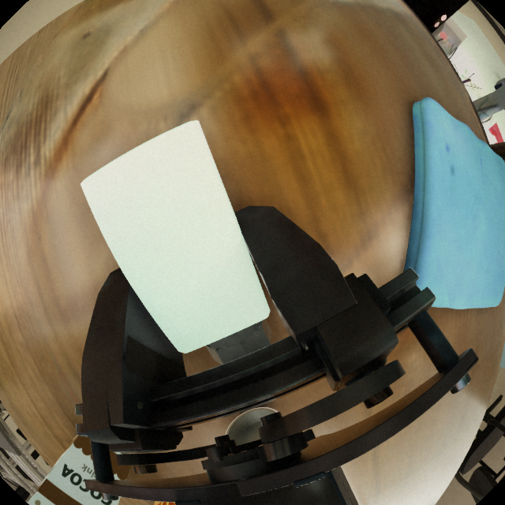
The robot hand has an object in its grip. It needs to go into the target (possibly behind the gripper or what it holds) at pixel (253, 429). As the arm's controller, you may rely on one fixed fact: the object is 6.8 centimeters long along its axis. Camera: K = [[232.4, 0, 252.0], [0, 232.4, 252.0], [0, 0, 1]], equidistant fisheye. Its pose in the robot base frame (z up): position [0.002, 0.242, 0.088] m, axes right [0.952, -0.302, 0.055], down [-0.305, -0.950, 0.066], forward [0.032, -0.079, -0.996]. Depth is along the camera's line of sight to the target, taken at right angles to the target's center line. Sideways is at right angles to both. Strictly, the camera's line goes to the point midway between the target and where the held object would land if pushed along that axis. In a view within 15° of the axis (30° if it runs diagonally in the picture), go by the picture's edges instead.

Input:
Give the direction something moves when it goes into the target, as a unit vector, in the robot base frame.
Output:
[0.12, -0.99, -0.06]
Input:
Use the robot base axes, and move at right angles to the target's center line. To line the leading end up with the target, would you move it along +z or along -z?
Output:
+z
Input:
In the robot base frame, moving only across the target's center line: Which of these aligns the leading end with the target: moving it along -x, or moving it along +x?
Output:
-x
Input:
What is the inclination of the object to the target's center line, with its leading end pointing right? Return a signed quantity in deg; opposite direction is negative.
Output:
0
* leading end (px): [243, 345]
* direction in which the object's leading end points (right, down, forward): [0.41, 0.90, 0.15]
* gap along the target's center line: 40 mm
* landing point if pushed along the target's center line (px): [283, 413]
